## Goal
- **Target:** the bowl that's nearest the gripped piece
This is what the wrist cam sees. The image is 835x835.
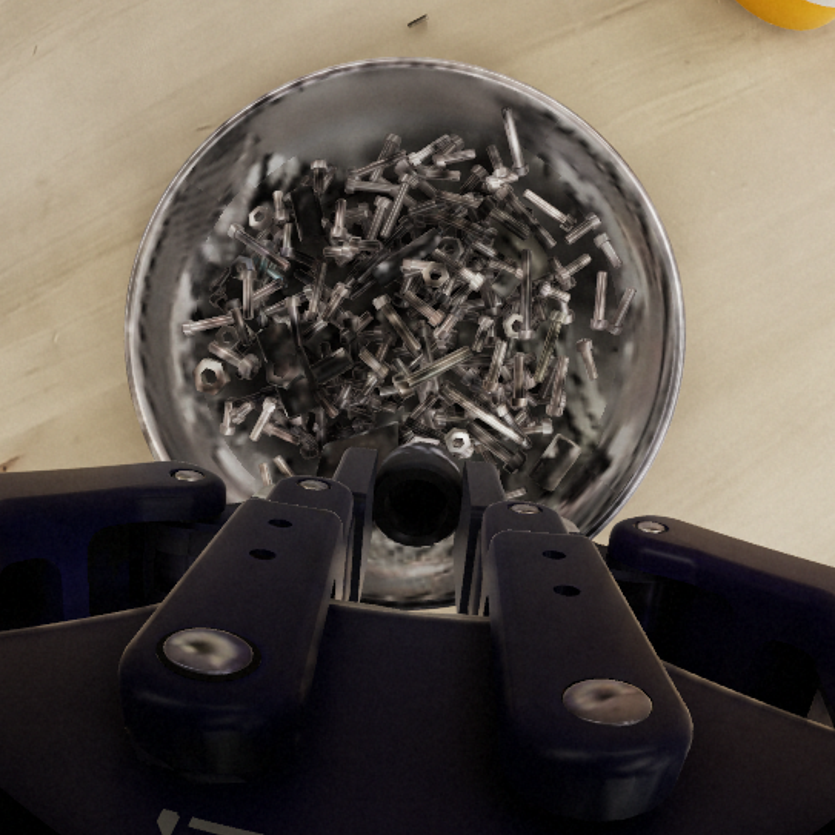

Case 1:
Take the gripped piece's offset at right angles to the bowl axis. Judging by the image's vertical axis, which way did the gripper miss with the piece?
Down

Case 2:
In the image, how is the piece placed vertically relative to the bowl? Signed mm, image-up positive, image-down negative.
-33.6 mm

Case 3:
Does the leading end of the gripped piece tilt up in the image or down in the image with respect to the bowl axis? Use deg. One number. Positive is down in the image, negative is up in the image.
-3.7

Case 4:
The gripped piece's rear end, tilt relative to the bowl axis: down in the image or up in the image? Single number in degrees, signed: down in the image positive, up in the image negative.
3.7
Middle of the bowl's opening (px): (393, 338)
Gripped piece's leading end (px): (420, 482)
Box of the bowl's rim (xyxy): [132, 67, 675, 602]
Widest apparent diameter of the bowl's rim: 544 px
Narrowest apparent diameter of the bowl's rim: 533 px
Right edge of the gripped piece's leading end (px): (464, 482)
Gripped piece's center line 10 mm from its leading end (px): (418, 497)
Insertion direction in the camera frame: [0.02, 0.08, 1.00]
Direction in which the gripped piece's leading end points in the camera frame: [0.02, 0.02, 1.00]

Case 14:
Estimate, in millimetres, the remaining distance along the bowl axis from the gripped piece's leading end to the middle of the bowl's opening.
Unclear from nearly end-on: about 1 to 17 mm. A look from the side would help.
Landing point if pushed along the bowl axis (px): (421, 476)
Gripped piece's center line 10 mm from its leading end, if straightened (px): (418, 494)
